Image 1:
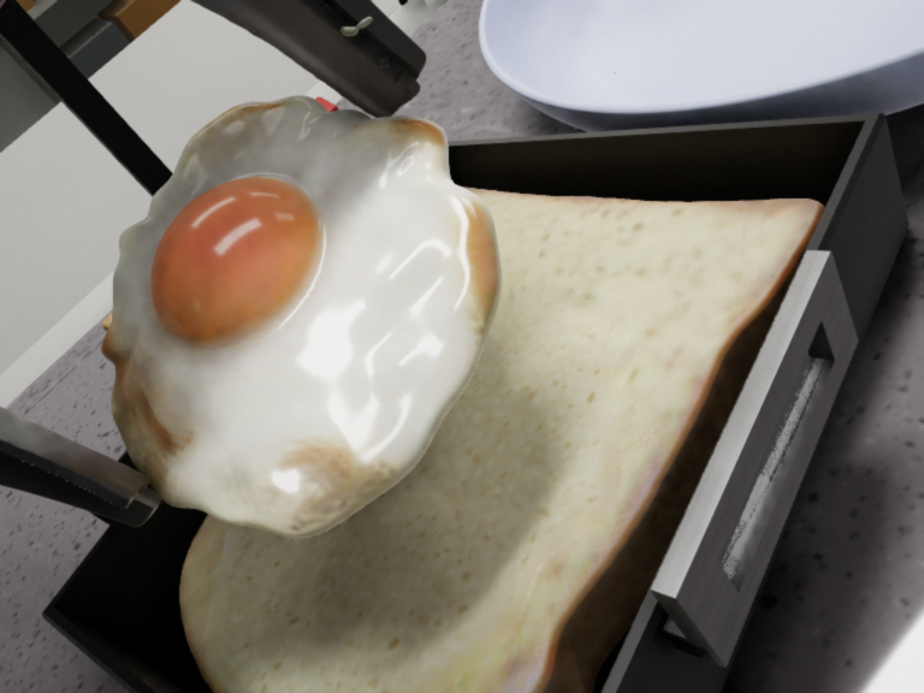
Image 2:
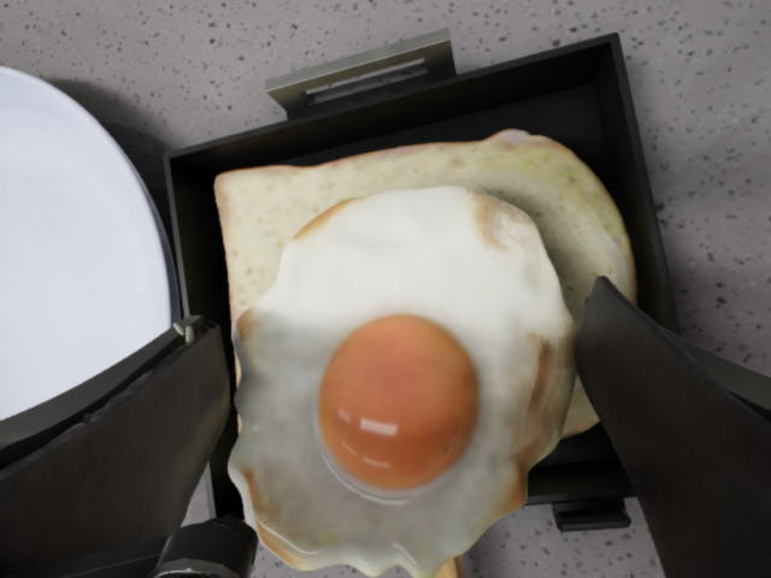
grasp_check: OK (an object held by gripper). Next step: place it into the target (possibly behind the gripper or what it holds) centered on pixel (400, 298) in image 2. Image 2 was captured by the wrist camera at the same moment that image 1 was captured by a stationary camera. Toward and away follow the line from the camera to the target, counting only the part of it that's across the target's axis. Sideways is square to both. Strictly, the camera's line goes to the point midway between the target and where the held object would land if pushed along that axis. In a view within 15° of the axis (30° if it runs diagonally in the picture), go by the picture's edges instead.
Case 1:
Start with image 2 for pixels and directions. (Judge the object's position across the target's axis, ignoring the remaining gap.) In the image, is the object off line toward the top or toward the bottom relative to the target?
Toward the bottom
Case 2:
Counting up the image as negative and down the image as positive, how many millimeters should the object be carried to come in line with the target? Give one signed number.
-18.2 mm
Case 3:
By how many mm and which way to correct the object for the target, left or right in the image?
6.2 mm left
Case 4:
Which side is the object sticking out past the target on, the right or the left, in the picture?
right
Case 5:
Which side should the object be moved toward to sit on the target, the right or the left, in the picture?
left
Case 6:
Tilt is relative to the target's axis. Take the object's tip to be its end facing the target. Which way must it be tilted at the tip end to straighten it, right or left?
right
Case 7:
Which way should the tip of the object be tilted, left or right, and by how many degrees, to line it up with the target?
Right, 6 degrees
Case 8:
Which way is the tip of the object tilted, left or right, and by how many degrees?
Left, 6 degrees
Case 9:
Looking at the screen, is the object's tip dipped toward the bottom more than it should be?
Yes
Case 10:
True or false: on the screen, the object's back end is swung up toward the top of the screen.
True
